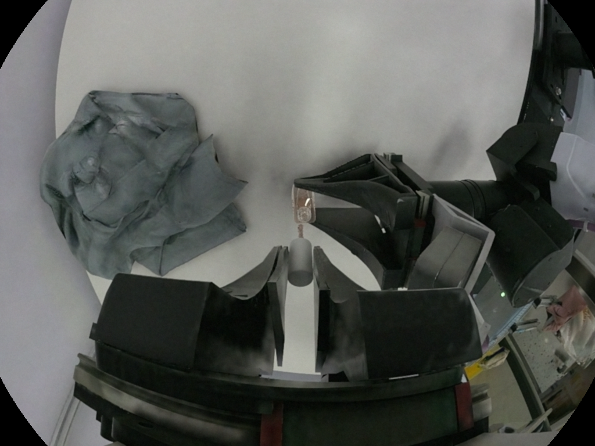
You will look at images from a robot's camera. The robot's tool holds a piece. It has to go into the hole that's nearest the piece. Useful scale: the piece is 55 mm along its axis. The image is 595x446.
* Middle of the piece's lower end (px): (300,225)
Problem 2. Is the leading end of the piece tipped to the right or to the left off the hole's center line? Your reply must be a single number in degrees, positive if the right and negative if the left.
0
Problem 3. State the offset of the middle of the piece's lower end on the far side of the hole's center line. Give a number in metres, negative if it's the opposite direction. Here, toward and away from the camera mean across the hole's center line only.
-0.004
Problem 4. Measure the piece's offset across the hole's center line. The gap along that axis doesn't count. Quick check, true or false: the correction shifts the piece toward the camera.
False
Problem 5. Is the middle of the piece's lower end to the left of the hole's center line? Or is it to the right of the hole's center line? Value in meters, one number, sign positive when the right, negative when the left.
-0.003
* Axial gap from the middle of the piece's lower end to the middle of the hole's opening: 0.021 m
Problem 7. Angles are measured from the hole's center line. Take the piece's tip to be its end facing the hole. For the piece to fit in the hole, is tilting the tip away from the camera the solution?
Yes
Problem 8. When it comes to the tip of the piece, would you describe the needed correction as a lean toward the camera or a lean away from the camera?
Away
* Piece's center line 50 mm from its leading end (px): (300,274)
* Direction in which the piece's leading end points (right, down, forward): [0.02, -0.55, 0.84]
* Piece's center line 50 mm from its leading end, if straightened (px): (300,270)
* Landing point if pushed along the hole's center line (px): (300,212)
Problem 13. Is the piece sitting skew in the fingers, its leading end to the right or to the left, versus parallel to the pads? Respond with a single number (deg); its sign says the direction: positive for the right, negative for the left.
-1
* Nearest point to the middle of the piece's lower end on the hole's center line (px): (304,230)
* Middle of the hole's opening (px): (304,217)
